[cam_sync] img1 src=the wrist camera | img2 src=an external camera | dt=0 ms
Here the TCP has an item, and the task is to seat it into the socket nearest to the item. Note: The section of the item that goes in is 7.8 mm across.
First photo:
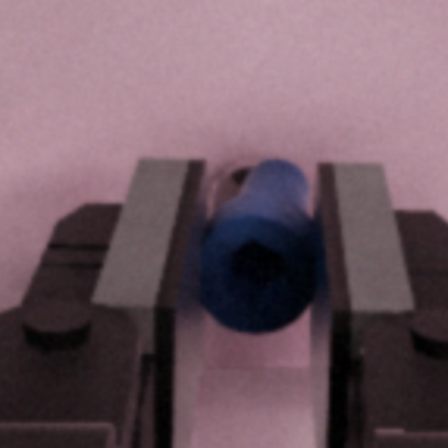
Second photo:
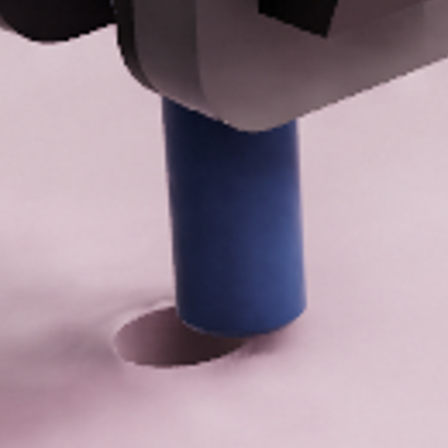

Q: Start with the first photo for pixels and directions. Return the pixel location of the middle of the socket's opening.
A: [250, 202]
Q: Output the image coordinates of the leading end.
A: [276, 190]
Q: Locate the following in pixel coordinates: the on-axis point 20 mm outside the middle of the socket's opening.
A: [230, 278]
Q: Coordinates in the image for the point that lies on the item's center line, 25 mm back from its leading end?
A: [256, 270]
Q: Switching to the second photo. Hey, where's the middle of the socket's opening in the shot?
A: [183, 332]
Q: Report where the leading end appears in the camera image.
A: [242, 314]
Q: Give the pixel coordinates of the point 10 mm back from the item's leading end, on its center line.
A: [232, 153]
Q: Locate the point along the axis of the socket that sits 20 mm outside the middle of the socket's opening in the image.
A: [138, 13]
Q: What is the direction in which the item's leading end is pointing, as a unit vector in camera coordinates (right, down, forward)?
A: [0.07, 0.89, 0.44]
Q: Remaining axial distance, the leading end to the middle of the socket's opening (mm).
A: 1.2 mm
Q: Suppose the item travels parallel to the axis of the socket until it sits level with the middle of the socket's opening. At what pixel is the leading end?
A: [244, 332]
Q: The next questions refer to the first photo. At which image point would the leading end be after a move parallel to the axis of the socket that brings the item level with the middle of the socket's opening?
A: [277, 186]
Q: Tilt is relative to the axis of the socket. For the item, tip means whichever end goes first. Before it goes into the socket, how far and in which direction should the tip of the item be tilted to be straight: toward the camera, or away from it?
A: 4° toward the camera
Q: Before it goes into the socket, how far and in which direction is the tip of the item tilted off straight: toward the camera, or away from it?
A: 4° away from the camera
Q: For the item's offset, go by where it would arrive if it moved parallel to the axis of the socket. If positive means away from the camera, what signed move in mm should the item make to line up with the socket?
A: +2.8 mm
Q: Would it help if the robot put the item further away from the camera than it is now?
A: Yes
